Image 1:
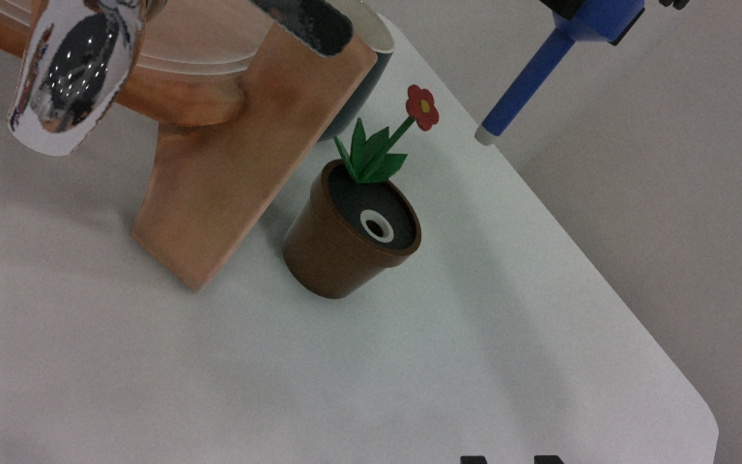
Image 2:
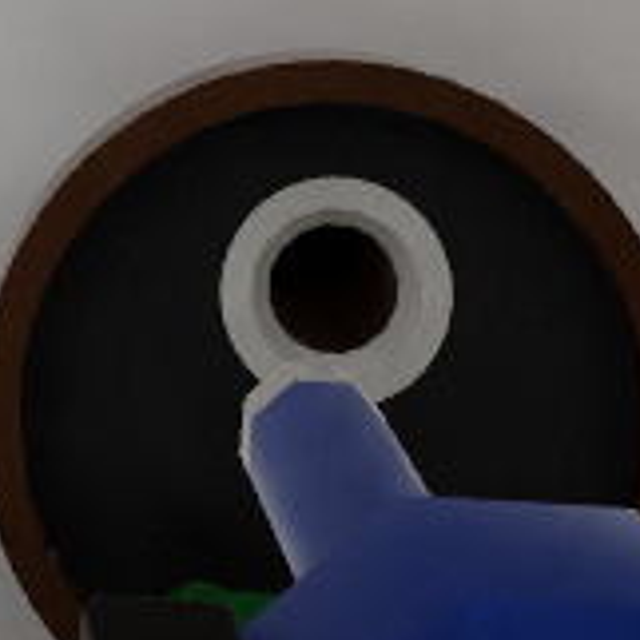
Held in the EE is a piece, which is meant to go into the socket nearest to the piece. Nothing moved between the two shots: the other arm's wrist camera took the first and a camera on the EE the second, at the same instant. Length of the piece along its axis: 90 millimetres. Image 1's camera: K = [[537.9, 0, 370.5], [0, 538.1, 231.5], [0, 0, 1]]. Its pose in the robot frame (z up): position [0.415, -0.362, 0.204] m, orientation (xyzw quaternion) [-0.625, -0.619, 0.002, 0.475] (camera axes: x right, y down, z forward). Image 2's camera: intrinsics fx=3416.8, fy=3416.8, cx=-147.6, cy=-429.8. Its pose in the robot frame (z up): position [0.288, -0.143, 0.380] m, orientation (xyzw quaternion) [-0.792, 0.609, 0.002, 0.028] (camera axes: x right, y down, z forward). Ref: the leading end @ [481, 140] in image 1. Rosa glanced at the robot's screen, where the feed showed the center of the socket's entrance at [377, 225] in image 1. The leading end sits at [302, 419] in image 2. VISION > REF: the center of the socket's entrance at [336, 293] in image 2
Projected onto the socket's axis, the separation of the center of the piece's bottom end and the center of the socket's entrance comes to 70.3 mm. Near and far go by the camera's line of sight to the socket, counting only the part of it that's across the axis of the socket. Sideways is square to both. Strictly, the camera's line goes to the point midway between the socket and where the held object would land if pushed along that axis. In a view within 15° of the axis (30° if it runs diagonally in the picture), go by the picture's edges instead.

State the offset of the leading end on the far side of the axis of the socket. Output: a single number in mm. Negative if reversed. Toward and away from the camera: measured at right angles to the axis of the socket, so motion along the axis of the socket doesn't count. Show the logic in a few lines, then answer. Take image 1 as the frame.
Leading end at [481, 140], socket at [377, 225]
Gap along the axis ≈ 70.3 mm
Pushed straight in, it lands at [391, 229]
Its miss has a component of 7.3 px to the far side
Scale that way ≈ 0.98 px/mm
Offset = 7.3 / 0.98 = 7.4 mm
Final answer: 7.4

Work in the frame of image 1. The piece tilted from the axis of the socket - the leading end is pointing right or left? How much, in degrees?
right, 7 degrees

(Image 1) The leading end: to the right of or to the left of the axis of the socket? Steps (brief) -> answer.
Leading end at [481, 140], socket at [377, 225]
Gap along the axis ≈ 70.3 mm
Pushed straight in, it lands at [391, 229]
Its miss has a component of 12.8 px right
Scale that way ≈ 1.85 px/mm
Offset = 12.8 / 1.85 = 6.9 mm
Final answer: right
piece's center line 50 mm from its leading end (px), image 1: [553, 49]
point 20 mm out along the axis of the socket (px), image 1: [400, 202]
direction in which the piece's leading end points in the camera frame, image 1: [-0.49, 0.67, 0.55]
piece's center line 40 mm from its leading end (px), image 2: [404, 613]
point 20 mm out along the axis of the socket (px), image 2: [359, 331]
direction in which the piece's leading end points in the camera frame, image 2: [-0.03, -0.06, 1.00]
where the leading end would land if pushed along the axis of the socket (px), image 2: [232, 267]

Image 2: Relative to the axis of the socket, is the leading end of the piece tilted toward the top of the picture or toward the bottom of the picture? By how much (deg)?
up, 6 degrees

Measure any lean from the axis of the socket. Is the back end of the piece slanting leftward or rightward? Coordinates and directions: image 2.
It slants rightward.

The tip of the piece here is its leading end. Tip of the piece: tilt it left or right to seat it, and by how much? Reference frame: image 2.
Right by 4°
